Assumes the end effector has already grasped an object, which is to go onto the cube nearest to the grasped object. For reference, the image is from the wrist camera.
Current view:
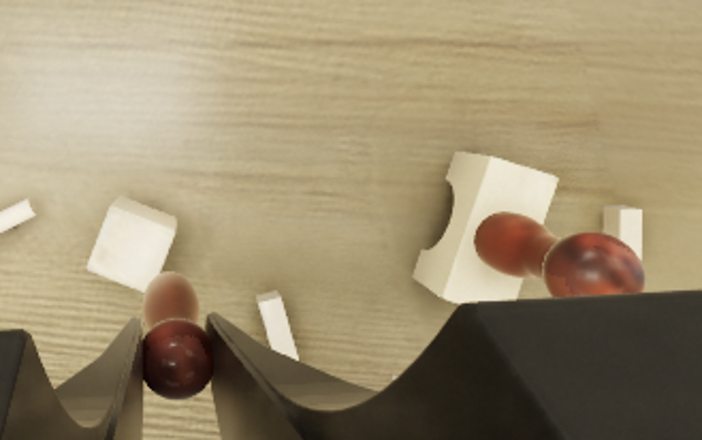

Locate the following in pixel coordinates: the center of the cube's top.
(130, 251)

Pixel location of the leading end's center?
(169, 296)

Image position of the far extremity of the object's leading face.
(164, 320)

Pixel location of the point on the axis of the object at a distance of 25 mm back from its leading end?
(172, 315)

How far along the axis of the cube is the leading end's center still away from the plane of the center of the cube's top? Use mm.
Can't tell exactly at this size: probably 12 to 36 mm. A closer look would help.

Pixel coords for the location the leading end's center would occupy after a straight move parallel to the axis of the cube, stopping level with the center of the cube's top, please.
(171, 272)

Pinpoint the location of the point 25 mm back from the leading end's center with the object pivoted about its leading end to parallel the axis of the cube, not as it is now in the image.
(168, 323)

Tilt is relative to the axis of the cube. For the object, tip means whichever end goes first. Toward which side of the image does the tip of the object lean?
Left

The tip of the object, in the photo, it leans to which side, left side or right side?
left

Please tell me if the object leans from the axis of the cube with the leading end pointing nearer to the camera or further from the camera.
Further

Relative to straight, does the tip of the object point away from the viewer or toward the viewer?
away

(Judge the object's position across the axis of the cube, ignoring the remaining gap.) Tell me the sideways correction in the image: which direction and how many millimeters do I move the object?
Left, 18.1 mm

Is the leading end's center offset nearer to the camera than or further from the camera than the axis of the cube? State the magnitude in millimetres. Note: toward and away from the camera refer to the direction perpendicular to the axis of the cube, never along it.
Further, 5.3 mm

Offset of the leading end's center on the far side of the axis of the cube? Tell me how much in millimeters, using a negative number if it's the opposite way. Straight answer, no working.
5.3
